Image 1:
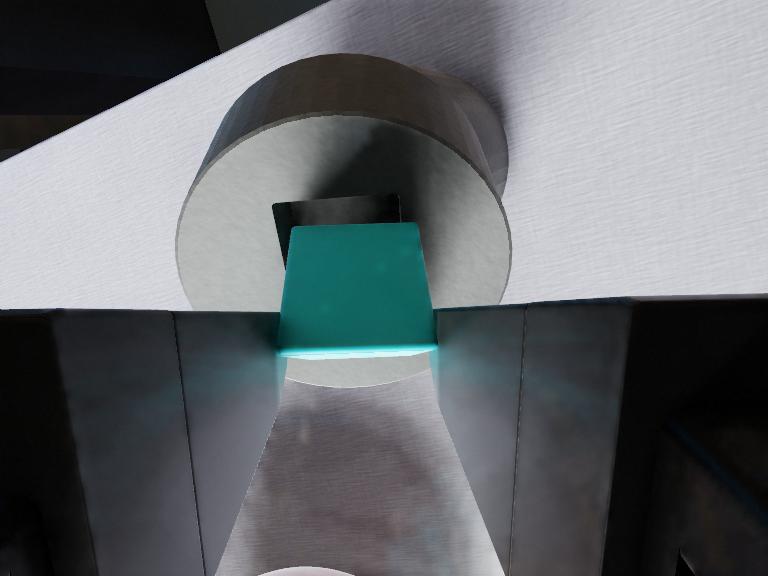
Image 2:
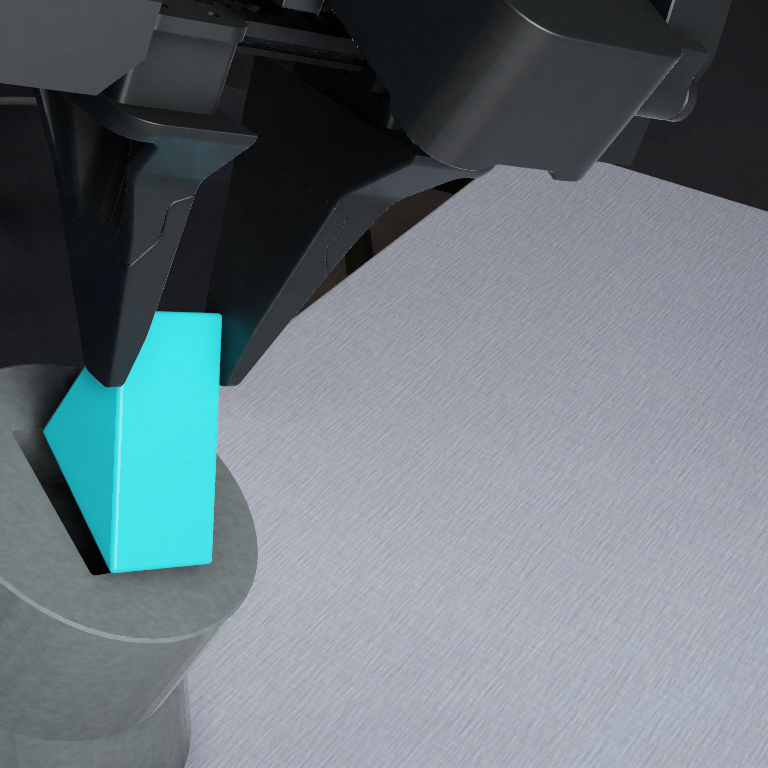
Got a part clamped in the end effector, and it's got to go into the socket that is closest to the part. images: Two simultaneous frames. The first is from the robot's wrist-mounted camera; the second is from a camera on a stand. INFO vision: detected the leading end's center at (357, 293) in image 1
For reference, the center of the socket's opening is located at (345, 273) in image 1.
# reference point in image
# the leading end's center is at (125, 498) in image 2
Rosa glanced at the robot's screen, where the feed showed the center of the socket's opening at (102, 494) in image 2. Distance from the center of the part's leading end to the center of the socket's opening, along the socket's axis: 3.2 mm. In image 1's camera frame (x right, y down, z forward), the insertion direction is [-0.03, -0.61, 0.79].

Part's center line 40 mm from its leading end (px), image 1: (361, 422)
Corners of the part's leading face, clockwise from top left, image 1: (291, 224), (417, 220), (413, 351), (306, 355)
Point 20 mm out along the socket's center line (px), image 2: (140, 438)
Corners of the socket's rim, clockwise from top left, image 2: (10, 430), (111, 420), (193, 557), (92, 576)
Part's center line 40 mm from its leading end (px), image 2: (208, 385)
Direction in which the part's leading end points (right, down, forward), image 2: [-0.53, 0.65, 0.54]
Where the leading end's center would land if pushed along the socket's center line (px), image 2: (119, 506)
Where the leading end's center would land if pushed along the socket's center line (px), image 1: (357, 285)
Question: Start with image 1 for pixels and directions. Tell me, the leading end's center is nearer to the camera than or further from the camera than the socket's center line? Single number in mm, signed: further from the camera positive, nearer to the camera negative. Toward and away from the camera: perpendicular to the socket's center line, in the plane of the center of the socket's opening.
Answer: 4
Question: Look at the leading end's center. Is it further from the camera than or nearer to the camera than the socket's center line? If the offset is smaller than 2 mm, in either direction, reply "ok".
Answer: Further
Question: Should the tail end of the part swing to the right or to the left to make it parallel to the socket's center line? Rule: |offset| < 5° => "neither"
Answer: neither
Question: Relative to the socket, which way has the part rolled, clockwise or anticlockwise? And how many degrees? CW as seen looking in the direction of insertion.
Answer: Clockwise, 4°
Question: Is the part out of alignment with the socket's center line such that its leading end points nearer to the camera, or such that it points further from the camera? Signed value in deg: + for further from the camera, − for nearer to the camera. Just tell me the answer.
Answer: -1
